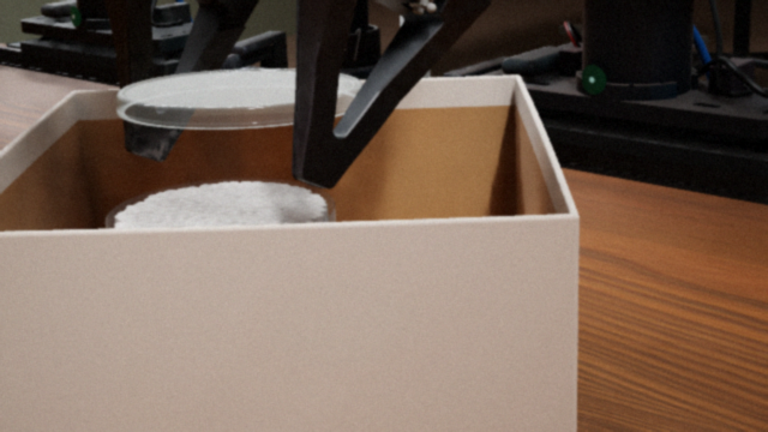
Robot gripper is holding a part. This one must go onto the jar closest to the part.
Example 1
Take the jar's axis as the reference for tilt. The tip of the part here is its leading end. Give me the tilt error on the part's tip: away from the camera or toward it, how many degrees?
Toward the camera, 3°

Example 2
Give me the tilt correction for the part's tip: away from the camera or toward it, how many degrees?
Away from the camera, 3°

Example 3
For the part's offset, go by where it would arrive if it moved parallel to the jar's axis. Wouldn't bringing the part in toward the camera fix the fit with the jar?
Yes

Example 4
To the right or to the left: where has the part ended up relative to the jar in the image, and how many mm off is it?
To the right, 9.6 mm
